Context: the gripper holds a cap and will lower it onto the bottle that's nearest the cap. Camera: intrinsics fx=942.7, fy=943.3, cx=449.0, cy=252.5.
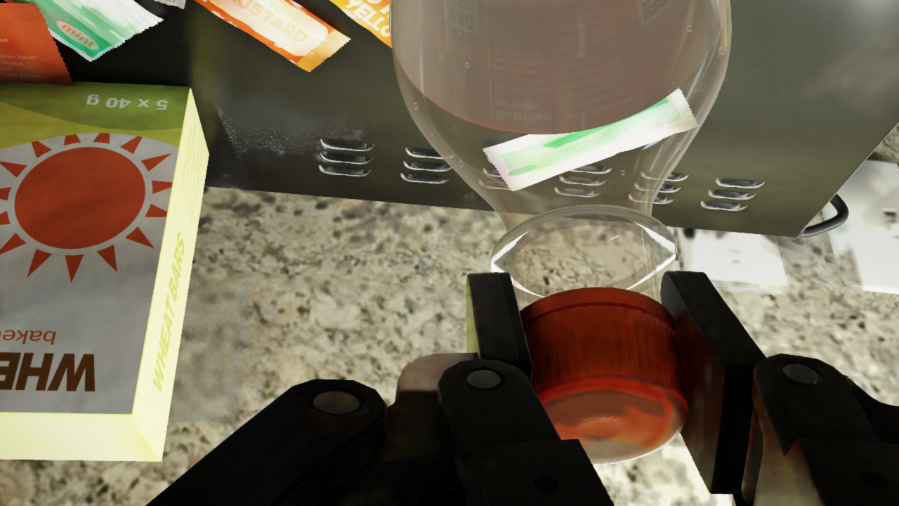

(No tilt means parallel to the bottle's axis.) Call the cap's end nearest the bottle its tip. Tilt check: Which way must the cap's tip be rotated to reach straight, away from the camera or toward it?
The tip must be rotated 7° toward the camera.

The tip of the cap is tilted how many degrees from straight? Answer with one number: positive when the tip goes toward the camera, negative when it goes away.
-7°

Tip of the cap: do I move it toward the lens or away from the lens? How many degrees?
Toward the lens, 7°
